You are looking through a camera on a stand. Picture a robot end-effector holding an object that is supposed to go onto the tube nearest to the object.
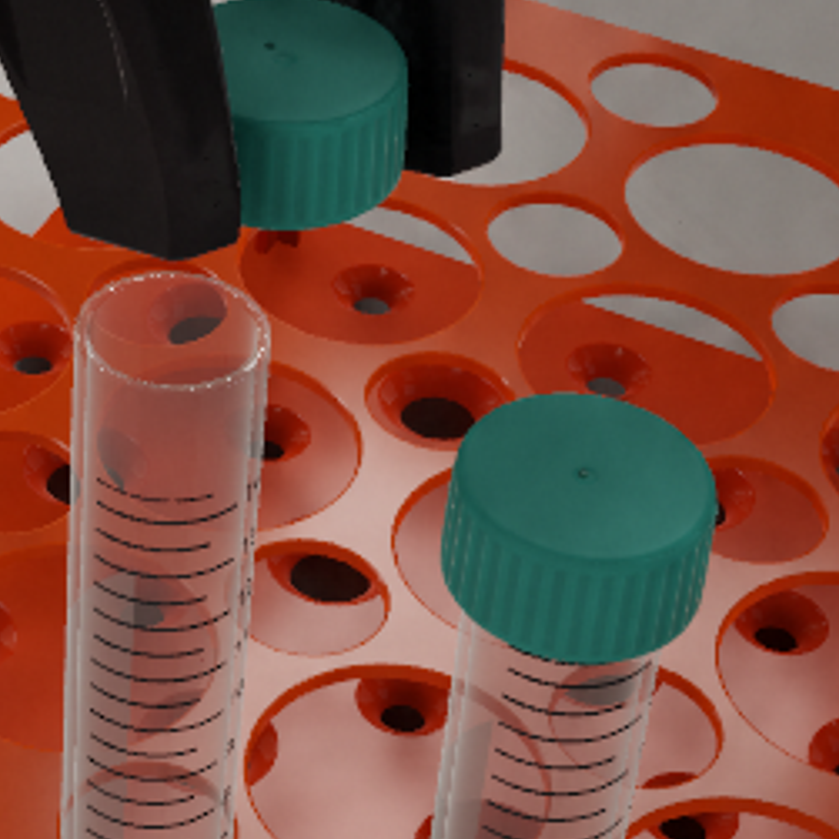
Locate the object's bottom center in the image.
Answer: (279, 158)
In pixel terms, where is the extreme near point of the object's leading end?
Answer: (275, 232)
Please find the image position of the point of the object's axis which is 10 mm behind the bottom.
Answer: (284, 62)
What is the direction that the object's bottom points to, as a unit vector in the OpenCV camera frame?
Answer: [-0.01, 0.83, 0.55]
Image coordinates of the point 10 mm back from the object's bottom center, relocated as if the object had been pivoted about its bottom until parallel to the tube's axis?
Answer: (286, 62)
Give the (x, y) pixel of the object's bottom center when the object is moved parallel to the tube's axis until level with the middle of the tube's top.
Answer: (272, 244)
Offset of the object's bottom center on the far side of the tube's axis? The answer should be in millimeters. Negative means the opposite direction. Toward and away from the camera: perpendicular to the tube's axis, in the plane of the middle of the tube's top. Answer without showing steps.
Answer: +13.0
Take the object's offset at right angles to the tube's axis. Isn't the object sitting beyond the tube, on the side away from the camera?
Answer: Yes
